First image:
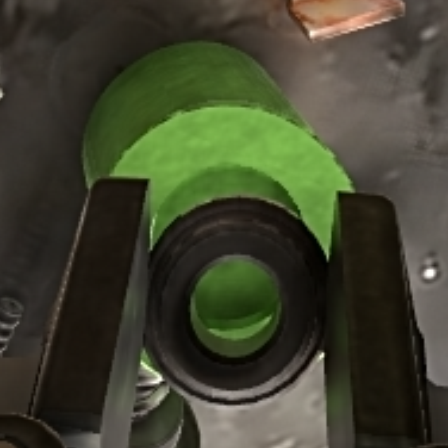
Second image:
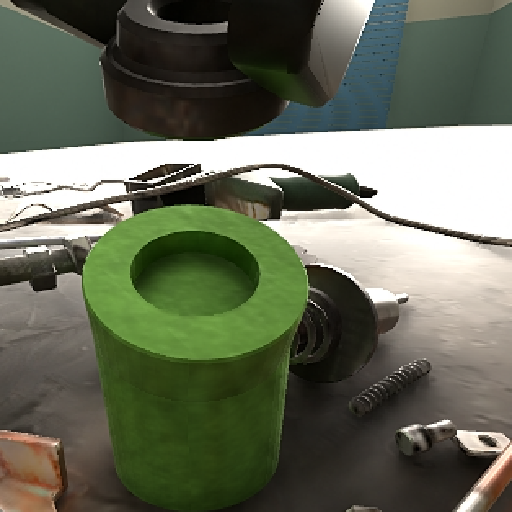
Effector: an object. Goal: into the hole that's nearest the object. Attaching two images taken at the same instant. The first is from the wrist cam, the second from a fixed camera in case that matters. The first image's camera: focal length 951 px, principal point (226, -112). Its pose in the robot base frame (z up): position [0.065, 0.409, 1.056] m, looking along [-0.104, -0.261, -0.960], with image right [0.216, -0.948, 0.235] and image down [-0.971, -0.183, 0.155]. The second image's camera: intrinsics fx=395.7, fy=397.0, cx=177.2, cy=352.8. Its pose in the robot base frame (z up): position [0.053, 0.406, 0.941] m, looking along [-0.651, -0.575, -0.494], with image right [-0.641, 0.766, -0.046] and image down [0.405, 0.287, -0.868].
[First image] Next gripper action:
Tilt the object's back end 3° down in the image, pivoting on its leading end. Shift the object 1.7 mm left. Then guide it straight in.
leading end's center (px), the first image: (235, 292)
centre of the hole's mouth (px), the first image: (227, 246)
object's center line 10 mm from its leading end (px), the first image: (235, 308)
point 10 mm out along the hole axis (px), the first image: (225, 259)
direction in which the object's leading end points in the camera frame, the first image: [0.02, 0.23, 0.97]
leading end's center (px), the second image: (197, 97)
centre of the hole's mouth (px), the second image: (195, 269)
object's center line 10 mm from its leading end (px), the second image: (200, 6)
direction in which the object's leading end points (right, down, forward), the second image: [0.01, 0.56, 0.83]
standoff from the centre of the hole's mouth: 30.8 mm
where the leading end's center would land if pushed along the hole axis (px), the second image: (187, 266)
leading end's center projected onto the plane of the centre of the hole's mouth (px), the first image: (237, 246)
